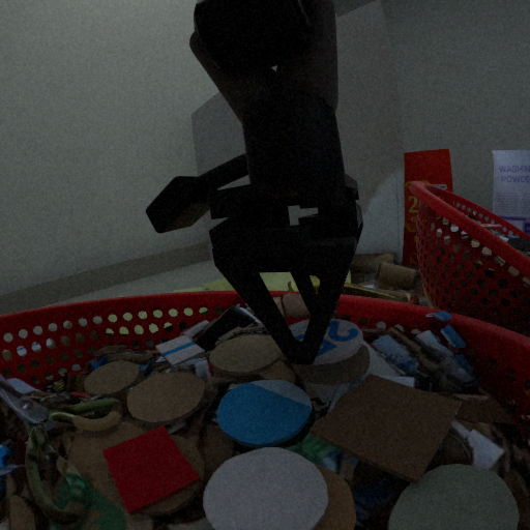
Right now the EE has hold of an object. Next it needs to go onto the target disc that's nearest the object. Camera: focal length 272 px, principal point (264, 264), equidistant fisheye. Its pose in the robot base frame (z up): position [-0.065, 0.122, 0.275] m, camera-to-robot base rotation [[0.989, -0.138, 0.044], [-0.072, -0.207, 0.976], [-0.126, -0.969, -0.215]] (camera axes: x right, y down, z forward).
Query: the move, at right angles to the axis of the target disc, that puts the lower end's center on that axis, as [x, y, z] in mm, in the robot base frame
[6.1, -2.8, 0.0]
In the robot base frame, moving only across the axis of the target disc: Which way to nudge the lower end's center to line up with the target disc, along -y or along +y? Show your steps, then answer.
Move right ≈ 6.6 mm, along [0.97, -0.25, 0.00]
Move to the far side ≈ -1.2 mm, along [0.25, 0.97, 0.00]
y: 6.6 × -0.25 + -1.2 × 0.97 = -2.8 mm
Answer: -y
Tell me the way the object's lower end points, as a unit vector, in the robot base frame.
[-0.02, 0.01, -1.00]
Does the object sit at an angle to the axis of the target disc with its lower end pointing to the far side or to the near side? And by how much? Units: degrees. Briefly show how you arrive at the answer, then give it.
Lower end at (320, 340)
10 mm back along its center line: (320, 327)
If it were straight, that would be at (319, 327)
The difference has a component of 0.0 px to the near side
At about 0.67 px/mm, that's 0.0 / 0.67 = 0.0 mm
Its top leans asin(0.0 / 10) = 0° that way
Answer: 0°
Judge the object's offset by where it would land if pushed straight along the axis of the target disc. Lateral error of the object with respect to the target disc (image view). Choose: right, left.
Left
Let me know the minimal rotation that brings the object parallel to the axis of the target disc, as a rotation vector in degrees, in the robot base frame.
[0, -1, 0]
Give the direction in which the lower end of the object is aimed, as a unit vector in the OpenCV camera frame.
[0.11, 0.97, 0.22]
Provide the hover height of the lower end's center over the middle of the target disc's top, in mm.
12.6
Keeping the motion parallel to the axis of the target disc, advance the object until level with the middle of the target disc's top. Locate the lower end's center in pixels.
(321, 356)
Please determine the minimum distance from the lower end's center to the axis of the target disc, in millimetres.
6.8
